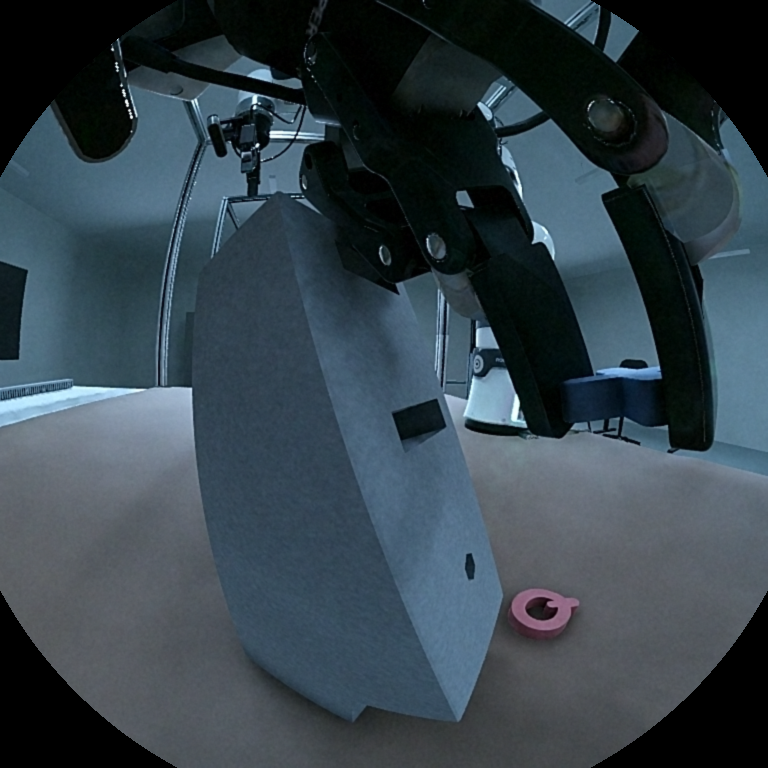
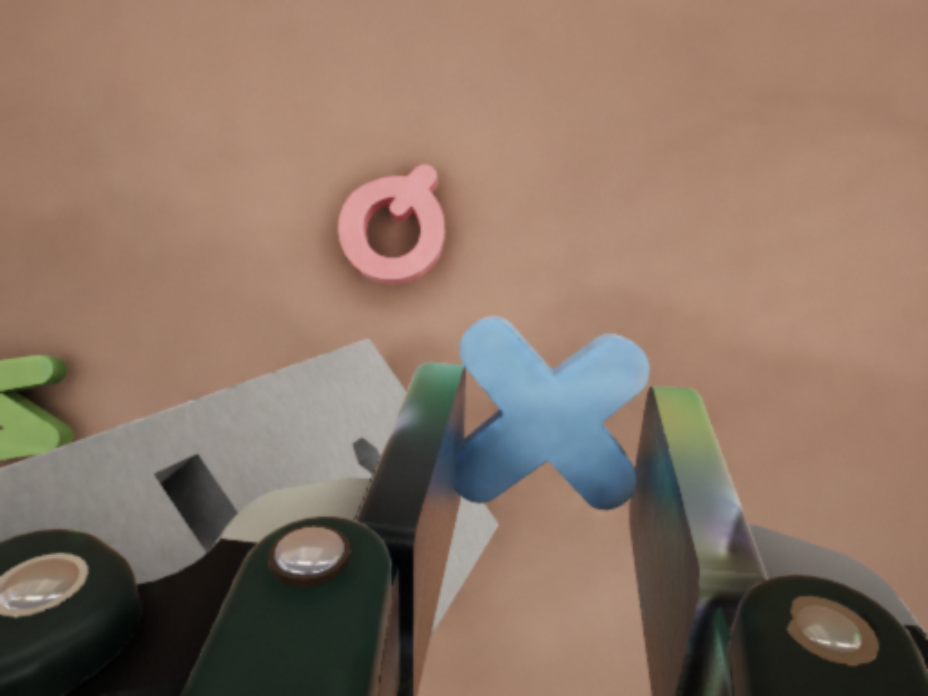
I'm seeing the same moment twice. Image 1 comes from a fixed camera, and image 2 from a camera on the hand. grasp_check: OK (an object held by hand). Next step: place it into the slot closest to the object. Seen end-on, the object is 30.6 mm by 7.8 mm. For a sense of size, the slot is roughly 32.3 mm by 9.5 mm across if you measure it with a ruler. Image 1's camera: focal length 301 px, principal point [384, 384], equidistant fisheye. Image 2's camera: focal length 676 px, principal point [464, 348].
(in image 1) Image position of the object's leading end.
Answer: [561, 402]
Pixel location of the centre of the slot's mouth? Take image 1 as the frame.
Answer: [424, 420]
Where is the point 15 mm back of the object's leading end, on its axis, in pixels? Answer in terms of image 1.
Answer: [626, 392]
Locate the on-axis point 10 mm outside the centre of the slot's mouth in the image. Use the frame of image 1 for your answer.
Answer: [459, 409]
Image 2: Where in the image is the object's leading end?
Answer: [459, 484]
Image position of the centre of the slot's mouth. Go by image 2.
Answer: [236, 552]
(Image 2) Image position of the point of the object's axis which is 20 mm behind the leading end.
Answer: [569, 390]
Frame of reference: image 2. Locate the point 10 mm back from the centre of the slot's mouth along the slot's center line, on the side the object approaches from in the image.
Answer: [281, 521]
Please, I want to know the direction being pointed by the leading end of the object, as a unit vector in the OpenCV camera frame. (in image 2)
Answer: [-0.74, 0.66, 0.13]
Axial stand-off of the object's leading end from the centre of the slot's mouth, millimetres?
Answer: 34.2 mm
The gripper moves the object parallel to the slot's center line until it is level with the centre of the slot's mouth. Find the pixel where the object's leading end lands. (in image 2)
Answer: [292, 590]
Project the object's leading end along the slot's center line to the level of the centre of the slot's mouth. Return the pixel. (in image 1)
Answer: [416, 448]
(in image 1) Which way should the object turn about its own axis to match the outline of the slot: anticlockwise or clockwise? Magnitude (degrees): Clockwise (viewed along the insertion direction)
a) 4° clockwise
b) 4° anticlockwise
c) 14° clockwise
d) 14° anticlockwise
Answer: a
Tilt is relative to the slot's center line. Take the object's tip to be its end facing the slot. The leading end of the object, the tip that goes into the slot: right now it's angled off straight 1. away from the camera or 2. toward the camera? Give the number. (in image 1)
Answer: 2
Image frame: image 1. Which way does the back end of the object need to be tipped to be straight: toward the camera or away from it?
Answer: The back end needs to be tipped toward the camera.
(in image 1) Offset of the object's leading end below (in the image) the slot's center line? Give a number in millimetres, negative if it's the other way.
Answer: 5.9
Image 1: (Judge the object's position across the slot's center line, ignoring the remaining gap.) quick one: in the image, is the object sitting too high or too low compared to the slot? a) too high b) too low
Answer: b
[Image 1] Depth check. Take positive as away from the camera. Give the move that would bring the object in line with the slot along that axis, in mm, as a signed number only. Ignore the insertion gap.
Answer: +9.5
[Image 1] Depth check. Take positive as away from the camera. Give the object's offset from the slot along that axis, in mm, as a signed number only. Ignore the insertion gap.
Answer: -9.5
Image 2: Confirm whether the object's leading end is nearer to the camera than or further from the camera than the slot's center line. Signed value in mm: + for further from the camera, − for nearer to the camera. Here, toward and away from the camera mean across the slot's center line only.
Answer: 5.8
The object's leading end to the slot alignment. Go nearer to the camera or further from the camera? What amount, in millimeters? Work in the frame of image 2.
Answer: 5.8 mm nearer
